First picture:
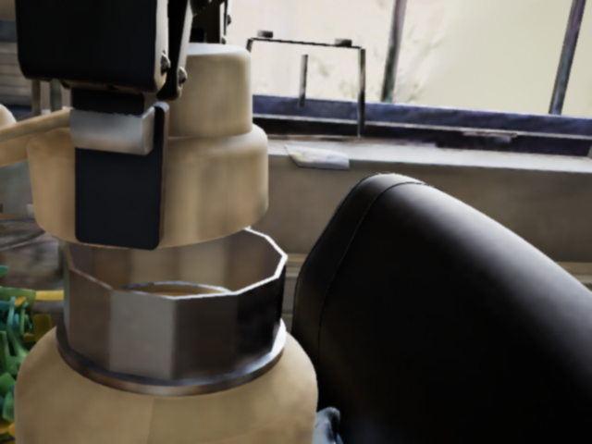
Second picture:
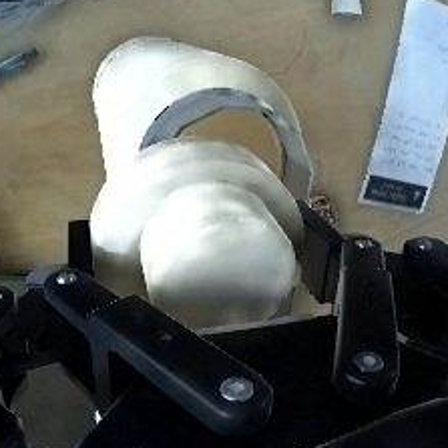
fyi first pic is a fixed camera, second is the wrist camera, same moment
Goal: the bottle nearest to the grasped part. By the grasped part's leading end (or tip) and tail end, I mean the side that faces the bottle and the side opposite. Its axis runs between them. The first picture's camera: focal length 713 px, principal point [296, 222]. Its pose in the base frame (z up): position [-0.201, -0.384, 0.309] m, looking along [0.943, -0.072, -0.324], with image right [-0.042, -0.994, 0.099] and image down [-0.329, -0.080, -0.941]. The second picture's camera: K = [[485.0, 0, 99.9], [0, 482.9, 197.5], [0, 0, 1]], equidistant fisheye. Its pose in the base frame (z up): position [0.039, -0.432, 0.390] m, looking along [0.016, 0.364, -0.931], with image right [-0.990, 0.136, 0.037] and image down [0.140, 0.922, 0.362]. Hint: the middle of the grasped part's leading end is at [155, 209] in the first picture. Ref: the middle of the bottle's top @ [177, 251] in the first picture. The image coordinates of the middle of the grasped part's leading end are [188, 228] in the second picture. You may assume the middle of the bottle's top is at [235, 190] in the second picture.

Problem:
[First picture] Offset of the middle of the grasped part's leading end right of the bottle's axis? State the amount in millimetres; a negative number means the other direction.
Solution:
-7.2
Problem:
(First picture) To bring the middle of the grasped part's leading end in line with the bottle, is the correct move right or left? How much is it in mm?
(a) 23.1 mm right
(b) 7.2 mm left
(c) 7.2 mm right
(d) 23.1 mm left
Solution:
c
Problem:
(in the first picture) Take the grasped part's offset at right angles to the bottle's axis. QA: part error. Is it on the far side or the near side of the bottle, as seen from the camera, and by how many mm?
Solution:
Far side, 20.4 mm
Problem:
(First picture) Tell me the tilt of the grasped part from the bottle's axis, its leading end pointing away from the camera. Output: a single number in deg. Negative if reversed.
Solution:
-1
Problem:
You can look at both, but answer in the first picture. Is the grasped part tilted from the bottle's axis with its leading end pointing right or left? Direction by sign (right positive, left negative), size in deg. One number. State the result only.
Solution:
5
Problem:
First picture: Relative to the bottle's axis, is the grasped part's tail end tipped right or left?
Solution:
Left
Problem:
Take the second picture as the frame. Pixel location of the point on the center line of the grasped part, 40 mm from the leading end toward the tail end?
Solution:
[216, 297]
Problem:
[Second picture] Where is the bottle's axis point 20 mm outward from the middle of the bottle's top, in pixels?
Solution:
[253, 211]
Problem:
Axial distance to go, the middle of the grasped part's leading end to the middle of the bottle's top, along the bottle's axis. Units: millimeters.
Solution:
5.6 mm
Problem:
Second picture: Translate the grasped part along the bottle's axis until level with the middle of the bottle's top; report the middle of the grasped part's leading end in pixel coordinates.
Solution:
[185, 221]
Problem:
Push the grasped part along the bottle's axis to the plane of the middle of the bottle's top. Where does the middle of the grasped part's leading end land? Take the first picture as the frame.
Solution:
[154, 225]
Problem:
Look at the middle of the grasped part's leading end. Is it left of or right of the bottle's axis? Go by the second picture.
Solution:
Left
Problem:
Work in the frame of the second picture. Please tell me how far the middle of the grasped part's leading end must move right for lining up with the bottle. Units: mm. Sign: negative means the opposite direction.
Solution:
18.0
